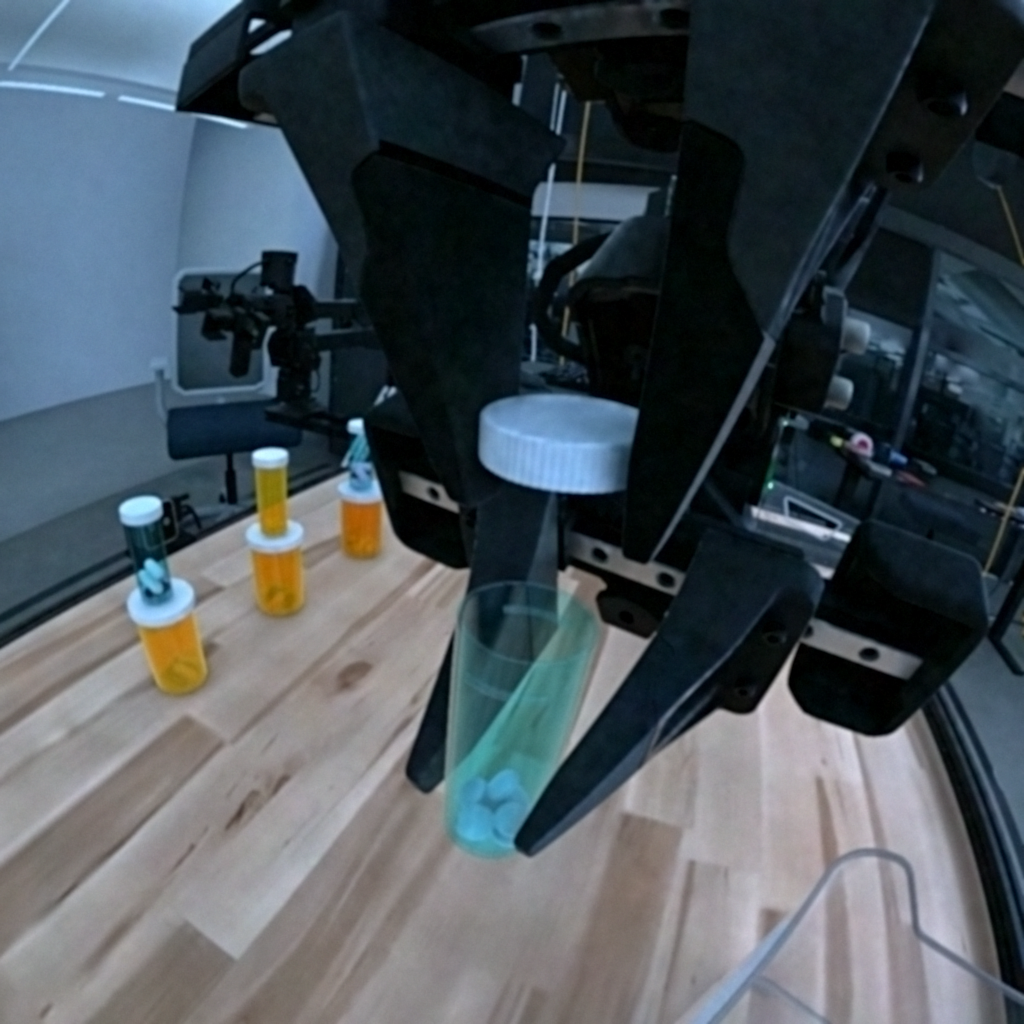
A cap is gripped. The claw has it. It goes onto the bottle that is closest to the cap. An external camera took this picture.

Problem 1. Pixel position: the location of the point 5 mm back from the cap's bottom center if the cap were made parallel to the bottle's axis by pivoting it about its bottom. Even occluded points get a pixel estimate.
[573, 425]
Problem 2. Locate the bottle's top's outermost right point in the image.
[600, 630]
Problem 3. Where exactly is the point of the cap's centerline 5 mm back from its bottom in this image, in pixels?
[570, 425]
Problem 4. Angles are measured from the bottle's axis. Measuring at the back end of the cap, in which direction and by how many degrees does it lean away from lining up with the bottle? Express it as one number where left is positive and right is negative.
+5°
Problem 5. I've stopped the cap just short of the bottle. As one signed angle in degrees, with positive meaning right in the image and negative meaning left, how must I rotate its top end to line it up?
5°
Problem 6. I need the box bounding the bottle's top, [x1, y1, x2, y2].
[456, 579, 600, 664]
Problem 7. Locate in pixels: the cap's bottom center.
[567, 457]
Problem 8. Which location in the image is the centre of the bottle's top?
[529, 617]
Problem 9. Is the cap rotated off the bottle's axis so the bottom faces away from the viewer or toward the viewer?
away
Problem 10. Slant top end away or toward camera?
away
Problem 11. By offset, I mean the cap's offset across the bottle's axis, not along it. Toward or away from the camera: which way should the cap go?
Toward the camera
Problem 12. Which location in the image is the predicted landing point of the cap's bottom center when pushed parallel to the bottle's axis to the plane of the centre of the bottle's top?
[540, 597]
